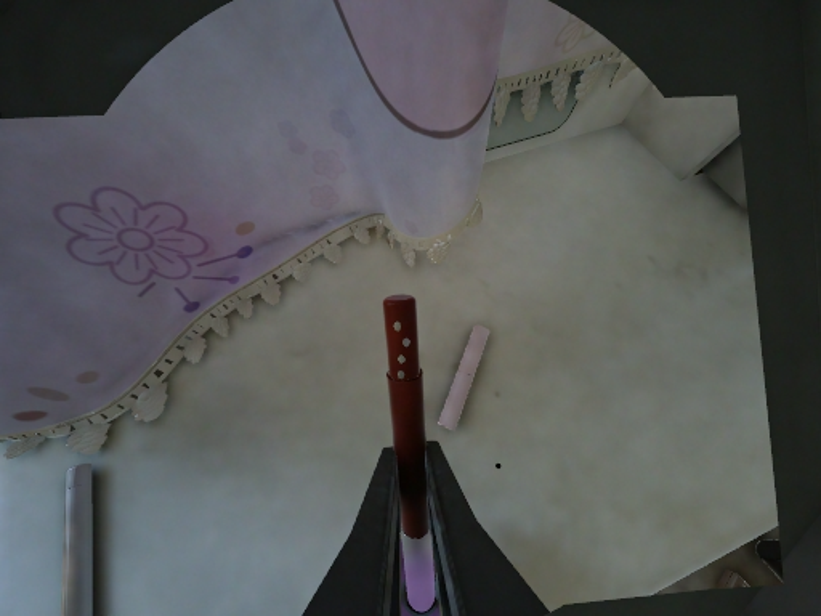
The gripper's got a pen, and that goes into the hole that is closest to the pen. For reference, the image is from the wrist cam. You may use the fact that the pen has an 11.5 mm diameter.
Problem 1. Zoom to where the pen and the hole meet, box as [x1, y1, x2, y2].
[320, 446, 490, 616]
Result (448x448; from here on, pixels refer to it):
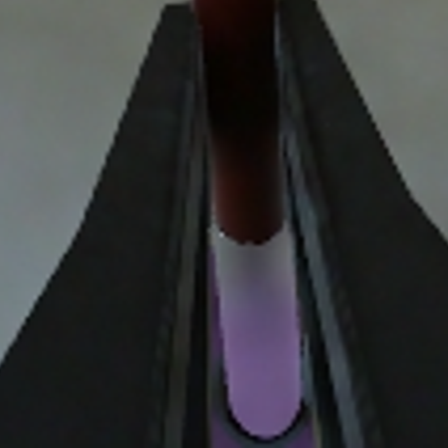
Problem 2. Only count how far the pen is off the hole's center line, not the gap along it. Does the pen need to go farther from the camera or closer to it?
Farther from the camera, by 3.1 mm.
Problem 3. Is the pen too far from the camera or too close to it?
Too close to the camera, by 3.1 mm.
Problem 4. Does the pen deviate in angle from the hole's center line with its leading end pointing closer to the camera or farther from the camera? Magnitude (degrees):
6° farther
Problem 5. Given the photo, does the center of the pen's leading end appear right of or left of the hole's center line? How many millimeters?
0.1 mm right
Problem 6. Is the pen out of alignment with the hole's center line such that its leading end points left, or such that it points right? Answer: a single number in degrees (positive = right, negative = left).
-1
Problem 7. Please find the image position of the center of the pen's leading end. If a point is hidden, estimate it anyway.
(264,390)
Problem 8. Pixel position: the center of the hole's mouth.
(264,384)
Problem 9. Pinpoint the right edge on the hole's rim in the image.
(308,377)
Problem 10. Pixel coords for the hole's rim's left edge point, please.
(218,391)
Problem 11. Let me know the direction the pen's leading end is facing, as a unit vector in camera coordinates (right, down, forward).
[0.06, 0.96, 0.28]
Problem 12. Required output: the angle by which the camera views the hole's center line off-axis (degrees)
33
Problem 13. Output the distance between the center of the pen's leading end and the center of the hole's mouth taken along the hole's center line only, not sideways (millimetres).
3.4
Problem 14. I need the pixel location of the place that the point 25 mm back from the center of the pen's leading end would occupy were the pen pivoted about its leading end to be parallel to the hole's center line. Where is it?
(253,262)
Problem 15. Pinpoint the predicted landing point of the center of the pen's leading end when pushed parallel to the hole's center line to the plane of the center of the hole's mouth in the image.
(266,407)
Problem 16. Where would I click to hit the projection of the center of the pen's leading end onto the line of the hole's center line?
(262,367)
